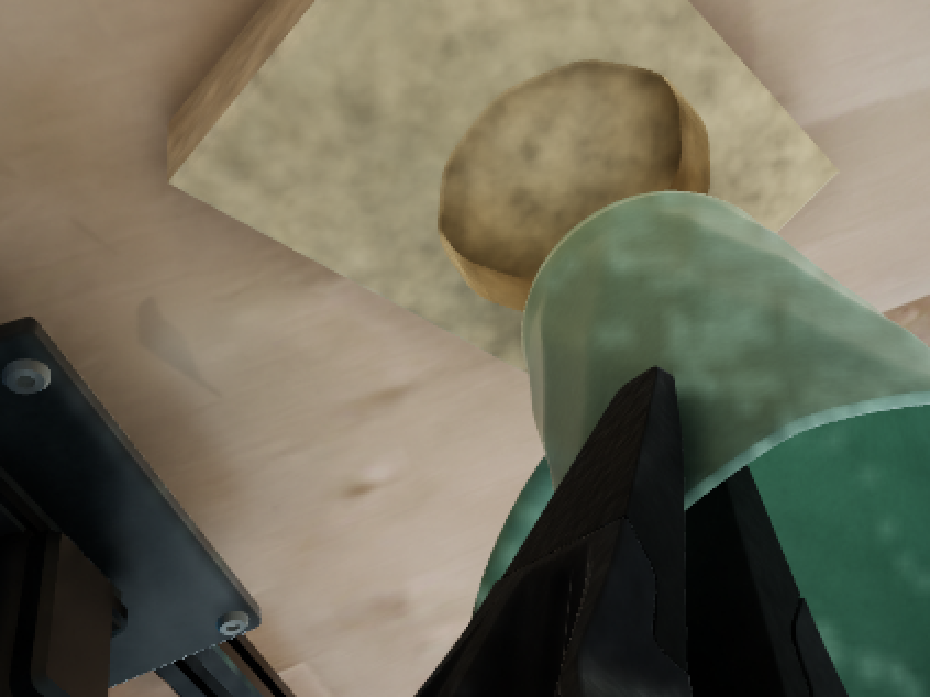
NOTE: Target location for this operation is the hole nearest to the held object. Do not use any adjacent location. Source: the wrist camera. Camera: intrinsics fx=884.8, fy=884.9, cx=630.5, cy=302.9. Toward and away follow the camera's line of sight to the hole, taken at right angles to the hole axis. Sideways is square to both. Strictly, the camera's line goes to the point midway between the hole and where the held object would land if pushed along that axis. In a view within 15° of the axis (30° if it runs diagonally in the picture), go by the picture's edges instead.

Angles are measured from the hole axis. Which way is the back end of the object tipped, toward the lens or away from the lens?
Toward the lens

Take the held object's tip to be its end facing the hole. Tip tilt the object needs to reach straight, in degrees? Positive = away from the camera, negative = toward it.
-10°

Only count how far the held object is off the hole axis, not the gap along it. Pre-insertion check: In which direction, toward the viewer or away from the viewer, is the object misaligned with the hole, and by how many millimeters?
Away from the viewer, 28.4 mm
